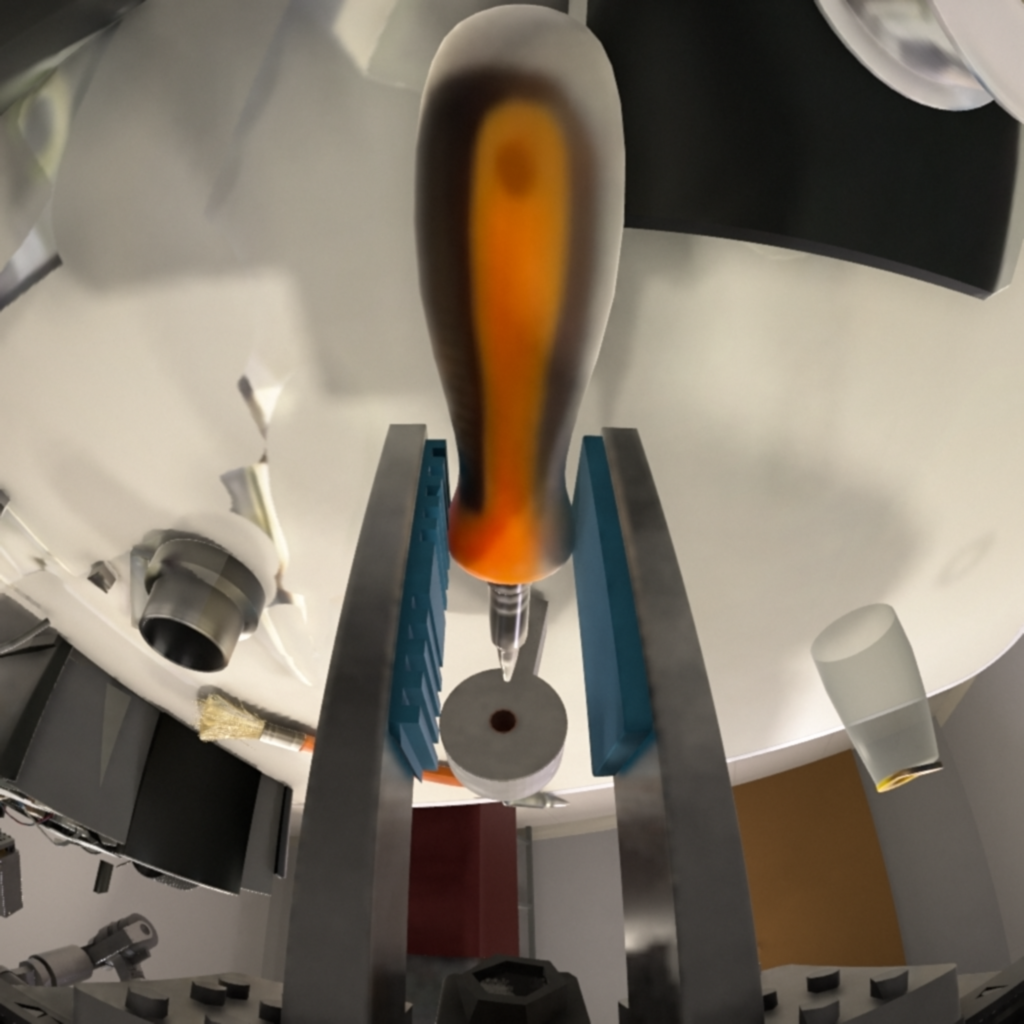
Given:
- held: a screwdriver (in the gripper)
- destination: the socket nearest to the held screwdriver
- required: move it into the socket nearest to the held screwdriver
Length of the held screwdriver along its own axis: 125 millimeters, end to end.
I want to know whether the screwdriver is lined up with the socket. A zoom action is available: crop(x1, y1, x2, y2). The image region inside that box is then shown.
crop(390, 600, 590, 800)
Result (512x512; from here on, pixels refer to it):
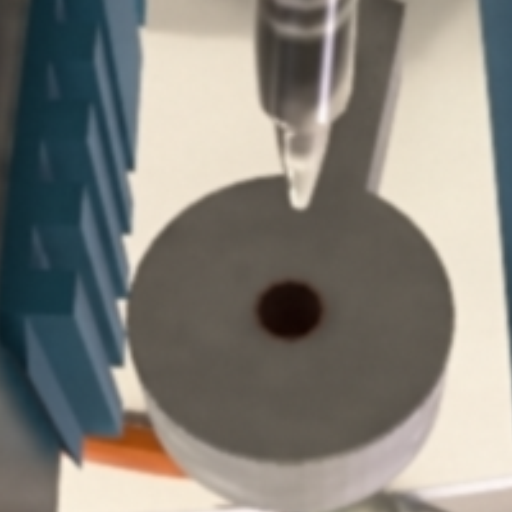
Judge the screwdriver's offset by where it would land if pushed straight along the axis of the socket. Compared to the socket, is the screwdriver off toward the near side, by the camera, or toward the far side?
Toward the near side, 5 mm.
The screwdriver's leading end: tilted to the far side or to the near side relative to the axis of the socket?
Near side
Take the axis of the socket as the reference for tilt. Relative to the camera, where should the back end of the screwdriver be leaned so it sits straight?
Toward the camera
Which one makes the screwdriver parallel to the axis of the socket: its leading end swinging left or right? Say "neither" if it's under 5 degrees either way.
neither
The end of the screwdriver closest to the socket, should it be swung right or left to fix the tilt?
It should be swung right.
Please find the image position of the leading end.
(300, 201)
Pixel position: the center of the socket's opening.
(289, 310)
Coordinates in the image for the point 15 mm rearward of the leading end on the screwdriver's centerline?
(302, 106)
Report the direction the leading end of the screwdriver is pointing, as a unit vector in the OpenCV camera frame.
[-0.02, 0.77, 0.64]
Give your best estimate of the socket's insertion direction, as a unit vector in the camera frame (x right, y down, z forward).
[0.01, 0.74, 0.67]
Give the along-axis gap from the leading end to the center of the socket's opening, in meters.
0.035
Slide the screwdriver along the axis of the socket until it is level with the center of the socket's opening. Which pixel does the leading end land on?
(306, 350)
